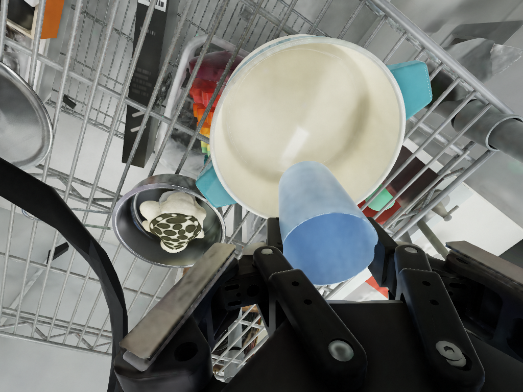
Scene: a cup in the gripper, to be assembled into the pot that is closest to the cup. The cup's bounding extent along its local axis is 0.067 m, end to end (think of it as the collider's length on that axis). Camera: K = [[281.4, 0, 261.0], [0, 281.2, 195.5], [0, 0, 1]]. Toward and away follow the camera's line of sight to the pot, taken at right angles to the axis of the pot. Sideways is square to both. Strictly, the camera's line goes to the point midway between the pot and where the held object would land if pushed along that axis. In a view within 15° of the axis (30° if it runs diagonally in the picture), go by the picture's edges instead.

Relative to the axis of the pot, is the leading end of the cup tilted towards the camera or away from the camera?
away

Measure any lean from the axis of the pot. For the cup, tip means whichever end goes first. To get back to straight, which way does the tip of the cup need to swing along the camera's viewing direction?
Toward the camera

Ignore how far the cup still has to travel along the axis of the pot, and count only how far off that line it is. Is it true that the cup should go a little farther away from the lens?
No

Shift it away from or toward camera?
Toward

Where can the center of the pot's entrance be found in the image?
(307, 148)

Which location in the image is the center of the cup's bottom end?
(305, 184)

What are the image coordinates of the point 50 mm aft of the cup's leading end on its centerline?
(321, 231)

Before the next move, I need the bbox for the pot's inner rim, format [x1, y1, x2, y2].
[213, 42, 401, 221]

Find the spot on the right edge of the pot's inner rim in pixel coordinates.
(402, 110)

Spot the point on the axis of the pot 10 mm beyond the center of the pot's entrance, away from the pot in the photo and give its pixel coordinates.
(310, 155)

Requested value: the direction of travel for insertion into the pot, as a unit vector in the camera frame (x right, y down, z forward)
[-0.05, -0.56, 0.82]

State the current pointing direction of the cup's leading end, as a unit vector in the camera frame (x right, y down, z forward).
[-0.04, -0.54, 0.84]

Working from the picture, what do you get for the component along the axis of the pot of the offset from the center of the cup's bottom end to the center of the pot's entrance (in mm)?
1.1 mm

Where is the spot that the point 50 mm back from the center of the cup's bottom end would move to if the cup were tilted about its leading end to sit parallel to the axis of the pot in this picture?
(322, 233)

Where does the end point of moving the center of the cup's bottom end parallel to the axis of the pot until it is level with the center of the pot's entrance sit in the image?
(305, 184)
